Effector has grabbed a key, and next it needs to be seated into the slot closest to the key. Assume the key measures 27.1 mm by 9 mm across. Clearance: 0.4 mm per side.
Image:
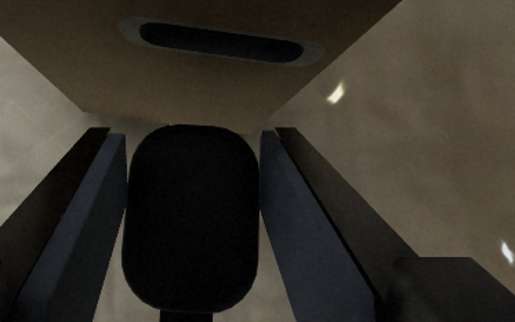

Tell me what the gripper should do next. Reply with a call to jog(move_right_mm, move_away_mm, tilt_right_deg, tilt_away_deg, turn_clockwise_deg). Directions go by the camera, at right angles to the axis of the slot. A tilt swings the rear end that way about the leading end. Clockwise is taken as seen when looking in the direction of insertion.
jog(2.3, -20.0, -4, -1, 3)

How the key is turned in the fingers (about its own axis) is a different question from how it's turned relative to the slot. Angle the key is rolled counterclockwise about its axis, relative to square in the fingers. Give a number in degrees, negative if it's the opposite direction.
1.1

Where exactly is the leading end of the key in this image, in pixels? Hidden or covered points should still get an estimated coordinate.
[197, 125]

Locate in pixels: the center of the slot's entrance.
[220, 44]

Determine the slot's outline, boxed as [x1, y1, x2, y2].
[138, 22, 303, 62]

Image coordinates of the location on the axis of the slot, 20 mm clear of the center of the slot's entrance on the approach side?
[205, 161]

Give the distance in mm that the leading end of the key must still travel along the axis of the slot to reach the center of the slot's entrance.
10.7 mm

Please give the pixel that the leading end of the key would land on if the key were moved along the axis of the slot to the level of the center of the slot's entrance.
[203, 78]
